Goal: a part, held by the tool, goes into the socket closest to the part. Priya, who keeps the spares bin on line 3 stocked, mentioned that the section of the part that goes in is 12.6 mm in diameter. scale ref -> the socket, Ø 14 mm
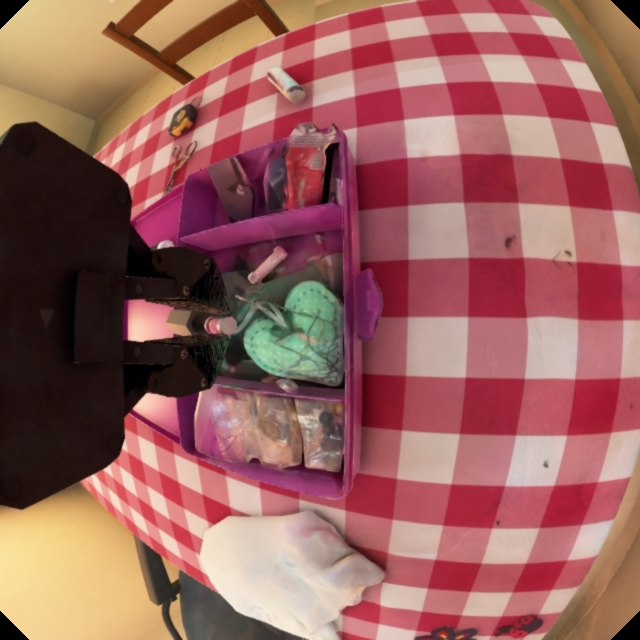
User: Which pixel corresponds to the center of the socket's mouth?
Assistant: x=199, y=323
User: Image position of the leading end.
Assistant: x=212, y=325
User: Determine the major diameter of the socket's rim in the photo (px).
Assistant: 18
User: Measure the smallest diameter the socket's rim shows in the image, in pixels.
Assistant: 15
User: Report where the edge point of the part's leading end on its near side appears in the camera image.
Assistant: x=204, y=323
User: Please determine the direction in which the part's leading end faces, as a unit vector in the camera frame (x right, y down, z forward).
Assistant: [-0.59, -0.04, 0.81]
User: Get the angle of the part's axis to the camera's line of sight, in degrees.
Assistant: 16
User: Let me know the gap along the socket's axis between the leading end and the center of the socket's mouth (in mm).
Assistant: 17.1
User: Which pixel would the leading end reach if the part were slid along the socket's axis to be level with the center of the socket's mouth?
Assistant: x=201, y=323
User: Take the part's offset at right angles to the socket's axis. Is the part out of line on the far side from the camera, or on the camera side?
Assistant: On the far side from the camera, 1.8 mm.
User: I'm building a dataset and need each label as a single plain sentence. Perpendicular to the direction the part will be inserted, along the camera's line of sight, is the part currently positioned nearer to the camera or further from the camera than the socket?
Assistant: It is positioned further from the camera.
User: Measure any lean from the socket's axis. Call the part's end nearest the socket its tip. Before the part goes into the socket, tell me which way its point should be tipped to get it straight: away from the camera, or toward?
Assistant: Toward
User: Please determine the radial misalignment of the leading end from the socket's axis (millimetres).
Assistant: 1.8
